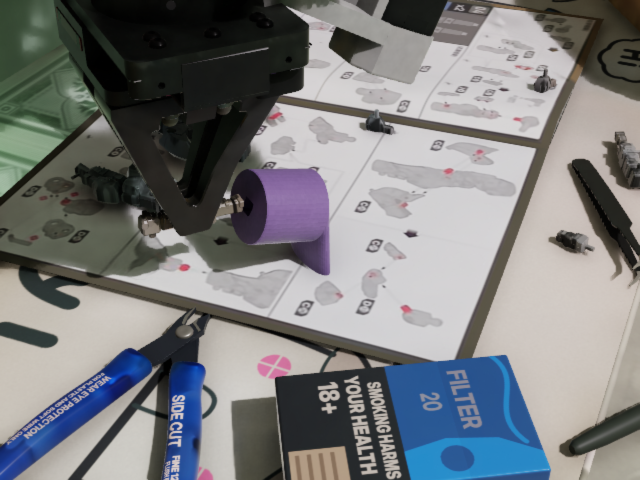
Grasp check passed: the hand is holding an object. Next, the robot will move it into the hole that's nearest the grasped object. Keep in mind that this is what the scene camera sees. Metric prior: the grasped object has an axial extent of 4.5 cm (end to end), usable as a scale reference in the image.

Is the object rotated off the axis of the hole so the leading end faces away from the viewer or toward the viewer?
toward

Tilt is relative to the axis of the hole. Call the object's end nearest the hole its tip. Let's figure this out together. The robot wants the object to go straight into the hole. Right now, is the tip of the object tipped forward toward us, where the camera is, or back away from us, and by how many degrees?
Forward toward us, 10 degrees.

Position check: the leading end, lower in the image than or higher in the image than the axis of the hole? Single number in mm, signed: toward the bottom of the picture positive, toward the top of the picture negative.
-2

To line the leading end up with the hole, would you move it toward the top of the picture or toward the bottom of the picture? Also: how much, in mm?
down, 2 mm

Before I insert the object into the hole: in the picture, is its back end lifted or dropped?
Dropped

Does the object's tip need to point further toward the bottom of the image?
Yes

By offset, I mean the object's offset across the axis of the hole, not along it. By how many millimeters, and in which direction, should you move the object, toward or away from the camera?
2 mm toward the camera

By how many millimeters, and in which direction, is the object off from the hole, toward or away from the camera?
2 mm away from the camera

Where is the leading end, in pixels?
(241, 203)

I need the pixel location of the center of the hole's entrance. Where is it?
(247, 207)

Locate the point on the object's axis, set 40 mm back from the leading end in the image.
(151, 223)

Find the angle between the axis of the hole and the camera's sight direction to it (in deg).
60°

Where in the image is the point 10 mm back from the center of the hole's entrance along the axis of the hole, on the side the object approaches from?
(227, 207)

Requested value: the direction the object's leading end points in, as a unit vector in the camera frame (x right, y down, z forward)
[0.89, -0.22, 0.40]

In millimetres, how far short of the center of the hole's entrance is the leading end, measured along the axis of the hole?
2 mm

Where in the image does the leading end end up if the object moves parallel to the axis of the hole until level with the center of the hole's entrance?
(245, 203)
